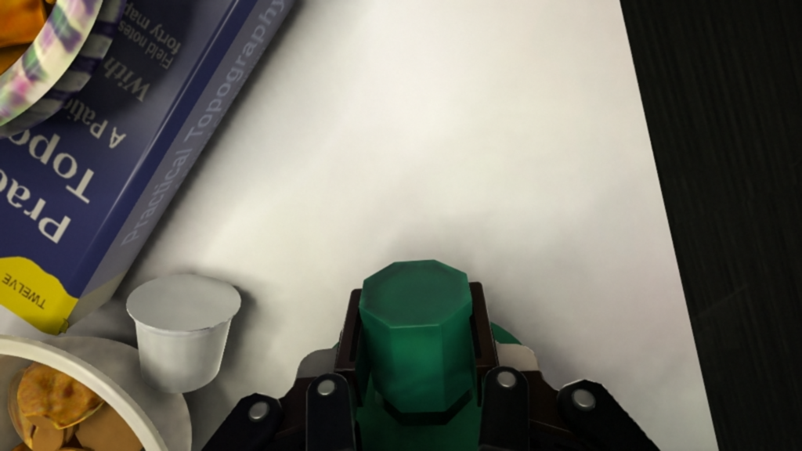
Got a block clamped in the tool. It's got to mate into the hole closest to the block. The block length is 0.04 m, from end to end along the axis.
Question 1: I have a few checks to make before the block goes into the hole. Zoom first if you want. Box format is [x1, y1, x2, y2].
[310, 171, 590, 451]
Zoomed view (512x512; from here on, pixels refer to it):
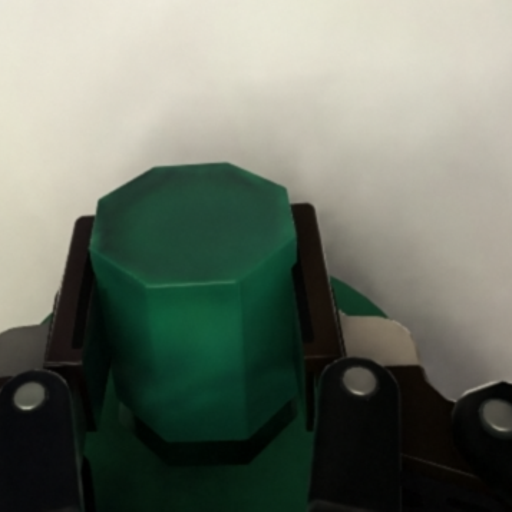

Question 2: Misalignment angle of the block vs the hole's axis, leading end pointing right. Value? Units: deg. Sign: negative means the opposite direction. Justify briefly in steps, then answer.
Leading end at (205, 367)
30 mm back along its center line: (193, 254)
If it were straight, that would be at (193, 255)
The difference has a component of 0.6 px right
At about 5.19 px/mm, that's 0.6 / 5.19 = 0.1 mm
Its rear end leans asin(0.1 / 30) = 0° that way
Final answer: 0

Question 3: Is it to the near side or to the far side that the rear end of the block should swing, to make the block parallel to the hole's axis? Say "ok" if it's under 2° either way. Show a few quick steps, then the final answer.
If it were straight, the block would be seen about 43° from end-on
It's seen about 43° from end-on
Its rear end leans 43 - 43 = 0°
Final answer: ok

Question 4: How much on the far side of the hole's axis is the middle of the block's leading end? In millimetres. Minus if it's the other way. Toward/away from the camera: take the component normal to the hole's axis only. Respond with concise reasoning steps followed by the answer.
Leading end at (205, 367), hole at (206, 388)
Gap along the axis ≈ 9.7 mm
Pushed straight in, it lands at (209, 399)
Its miss has a component of 10.9 px to the near side
Scale that way ≈ 3.7 px/mm
Offset = 10.9 / 3.7 = 2.9 mm
Final answer: -2.9

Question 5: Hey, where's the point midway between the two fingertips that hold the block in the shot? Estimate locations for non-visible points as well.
(197, 240)

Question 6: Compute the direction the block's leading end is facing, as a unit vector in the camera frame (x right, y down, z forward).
[0.10, 0.89, 0.45]
